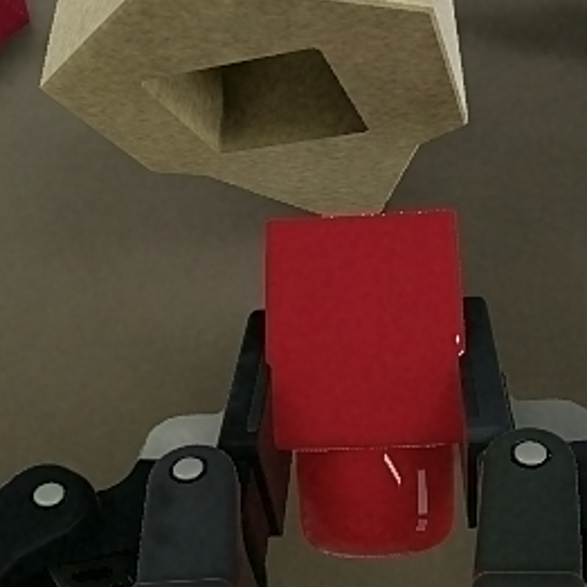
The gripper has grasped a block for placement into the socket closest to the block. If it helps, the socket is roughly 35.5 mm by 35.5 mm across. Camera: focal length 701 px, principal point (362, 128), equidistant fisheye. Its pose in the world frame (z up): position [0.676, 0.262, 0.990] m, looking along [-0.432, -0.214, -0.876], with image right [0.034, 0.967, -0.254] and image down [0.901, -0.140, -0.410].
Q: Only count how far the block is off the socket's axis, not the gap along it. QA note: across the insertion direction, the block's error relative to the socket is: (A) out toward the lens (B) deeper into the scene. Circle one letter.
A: B

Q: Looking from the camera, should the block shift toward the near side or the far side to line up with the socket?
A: Near side

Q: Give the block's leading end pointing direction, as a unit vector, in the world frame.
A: [-1.00, 0.00, 0.02]

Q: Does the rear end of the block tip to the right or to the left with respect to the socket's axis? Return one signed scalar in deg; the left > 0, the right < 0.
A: 0

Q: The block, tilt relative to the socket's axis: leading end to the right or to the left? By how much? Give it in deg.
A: 0 degrees

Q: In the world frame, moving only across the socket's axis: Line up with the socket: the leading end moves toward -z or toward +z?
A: +z

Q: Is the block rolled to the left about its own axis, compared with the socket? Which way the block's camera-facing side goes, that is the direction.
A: no

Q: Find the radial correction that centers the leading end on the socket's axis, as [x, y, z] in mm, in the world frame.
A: [0.1, -18.3, 7.9]

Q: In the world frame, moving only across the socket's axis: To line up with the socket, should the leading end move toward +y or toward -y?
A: -y

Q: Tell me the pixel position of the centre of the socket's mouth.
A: (260, 108)

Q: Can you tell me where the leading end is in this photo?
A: (366, 239)

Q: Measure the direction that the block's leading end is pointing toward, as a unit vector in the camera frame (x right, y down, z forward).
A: [-0.04, -0.91, 0.41]

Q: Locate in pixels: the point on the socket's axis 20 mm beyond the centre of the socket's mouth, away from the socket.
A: (259, 203)

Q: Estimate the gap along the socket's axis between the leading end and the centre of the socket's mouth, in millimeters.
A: 26.7

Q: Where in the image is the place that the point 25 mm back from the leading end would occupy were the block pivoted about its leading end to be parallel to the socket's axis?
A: (372, 373)

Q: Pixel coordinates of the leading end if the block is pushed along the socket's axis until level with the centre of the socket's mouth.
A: (360, 111)
